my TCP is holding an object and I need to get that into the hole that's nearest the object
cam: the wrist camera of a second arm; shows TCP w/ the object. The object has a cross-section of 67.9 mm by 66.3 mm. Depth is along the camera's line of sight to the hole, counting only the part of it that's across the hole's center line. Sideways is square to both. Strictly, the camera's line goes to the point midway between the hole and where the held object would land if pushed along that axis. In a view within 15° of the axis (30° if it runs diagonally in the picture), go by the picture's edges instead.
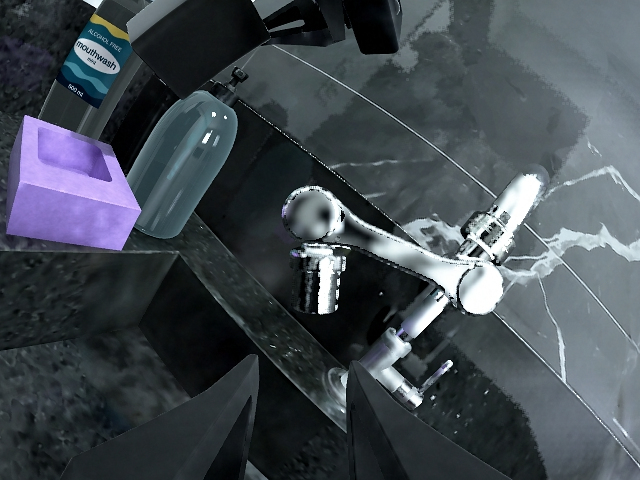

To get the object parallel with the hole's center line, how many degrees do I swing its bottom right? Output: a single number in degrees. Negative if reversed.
17

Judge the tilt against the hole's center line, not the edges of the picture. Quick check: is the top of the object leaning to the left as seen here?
No.

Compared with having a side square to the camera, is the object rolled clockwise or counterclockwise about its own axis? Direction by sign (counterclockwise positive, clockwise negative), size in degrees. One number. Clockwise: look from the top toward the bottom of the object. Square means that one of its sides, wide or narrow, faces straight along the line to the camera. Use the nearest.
23

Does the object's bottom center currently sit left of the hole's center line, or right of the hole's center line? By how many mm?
right, 21.3 mm

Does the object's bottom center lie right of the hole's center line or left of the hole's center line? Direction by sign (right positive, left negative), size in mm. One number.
21.3

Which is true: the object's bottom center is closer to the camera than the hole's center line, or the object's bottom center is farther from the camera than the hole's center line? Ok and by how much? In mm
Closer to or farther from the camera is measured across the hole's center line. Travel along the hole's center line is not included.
farther, 7.3 mm

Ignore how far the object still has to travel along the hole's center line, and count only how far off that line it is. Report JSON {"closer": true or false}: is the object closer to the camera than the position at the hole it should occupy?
{"closer": false}
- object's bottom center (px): [153, 60]
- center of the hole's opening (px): [72, 153]
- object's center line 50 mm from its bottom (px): [203, 21]
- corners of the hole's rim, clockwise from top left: [37, 125], [99, 147], [114, 183], [38, 162]
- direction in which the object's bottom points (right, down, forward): [-0.82, 0.57, 0.07]
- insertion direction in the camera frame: [-0.62, 0.76, 0.20]
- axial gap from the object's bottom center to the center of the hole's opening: 97.3 mm
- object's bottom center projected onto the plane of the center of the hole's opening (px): [95, 160]
